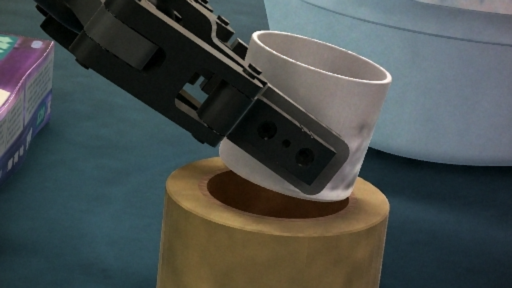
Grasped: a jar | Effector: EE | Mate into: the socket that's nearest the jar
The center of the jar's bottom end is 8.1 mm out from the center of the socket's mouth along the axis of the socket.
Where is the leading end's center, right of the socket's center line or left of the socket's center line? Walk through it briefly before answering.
Leading end at (283, 176), socket at (277, 192)
Gap along the axis ≈ 8.1 mm
Pushed straight in, it lands at (281, 197)
Its miss has a component of 3.8 px right
Scale that way ≈ 2.85 px/mm
Offset = 3.8 / 2.85 = 1.3 mm
Answer: right

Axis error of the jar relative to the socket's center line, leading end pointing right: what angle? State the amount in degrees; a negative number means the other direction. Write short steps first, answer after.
Leading end at (283, 176)
30 mm back along its center line: (309, 95)
If it were straight, that would be at (292, 93)
The difference has a component of 16.7 px right
At about 2.92 px/mm, that's 16.7 / 2.92 = 5.7 mm
Its top leans asin(5.7 / 30) = 11° that way, so its leading end points left
Answer: -11

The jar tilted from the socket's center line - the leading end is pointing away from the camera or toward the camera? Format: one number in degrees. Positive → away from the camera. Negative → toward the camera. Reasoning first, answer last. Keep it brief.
Leading end at (283, 176)
30 mm back along its center line: (309, 95)
If it were straight, that would be at (292, 93)
The difference has a component of 1.5 px away from the camera
At about 0.83 px/mm, that's 1.5 / 0.83 = 1.8 mm
Its top leans asin(1.8 / 30) = 3° that way, so its leading end points toward the camera
Answer: -3

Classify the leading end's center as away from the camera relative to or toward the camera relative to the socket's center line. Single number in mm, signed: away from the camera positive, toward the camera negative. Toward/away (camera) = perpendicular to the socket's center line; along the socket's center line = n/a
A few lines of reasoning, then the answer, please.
Leading end at (283, 176), socket at (277, 192)
Gap along the axis ≈ 8.1 mm
Pushed straight in, it lands at (281, 197)
Its miss has a component of 5.1 px toward the camera
Scale that way ≈ 0.98 px/mm
Offset = 5.1 / 0.98 = 5.2 mm
Answer: -5.2
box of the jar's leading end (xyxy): [218, 149, 348, 204]
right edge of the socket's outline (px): (349, 200)
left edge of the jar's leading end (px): (218, 155)
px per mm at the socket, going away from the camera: 1.0
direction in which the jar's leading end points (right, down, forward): [-0.29, 0.92, 0.25]
